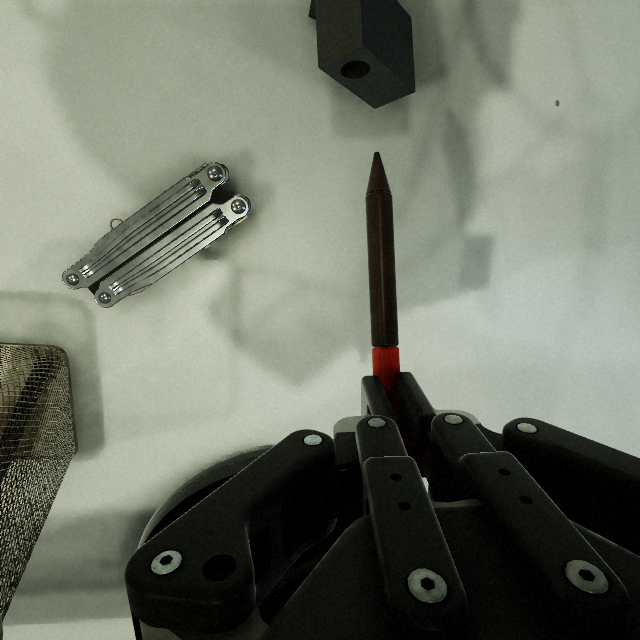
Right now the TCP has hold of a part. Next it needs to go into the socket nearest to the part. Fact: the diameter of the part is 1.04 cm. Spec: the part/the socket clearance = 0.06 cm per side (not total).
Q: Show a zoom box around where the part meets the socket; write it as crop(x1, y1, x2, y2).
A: crop(260, 20, 500, 260)
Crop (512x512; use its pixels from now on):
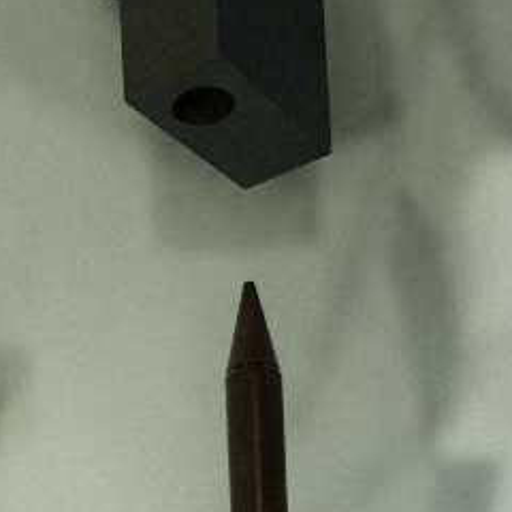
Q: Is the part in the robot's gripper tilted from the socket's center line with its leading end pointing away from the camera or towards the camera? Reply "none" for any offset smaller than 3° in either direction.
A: none
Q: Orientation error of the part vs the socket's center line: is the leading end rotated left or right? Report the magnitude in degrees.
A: 0°
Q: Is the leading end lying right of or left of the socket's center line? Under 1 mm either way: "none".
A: right
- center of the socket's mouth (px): [203, 106]
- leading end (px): [248, 282]
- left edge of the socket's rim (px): [171, 110]
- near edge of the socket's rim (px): [201, 86]
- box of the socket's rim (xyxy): [171, 86, 235, 125]
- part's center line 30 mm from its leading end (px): [256, 448]
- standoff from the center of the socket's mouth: 33.9 mm
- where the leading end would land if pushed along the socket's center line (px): [239, 99]
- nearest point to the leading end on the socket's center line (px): [212, 288]
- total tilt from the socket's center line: 1°
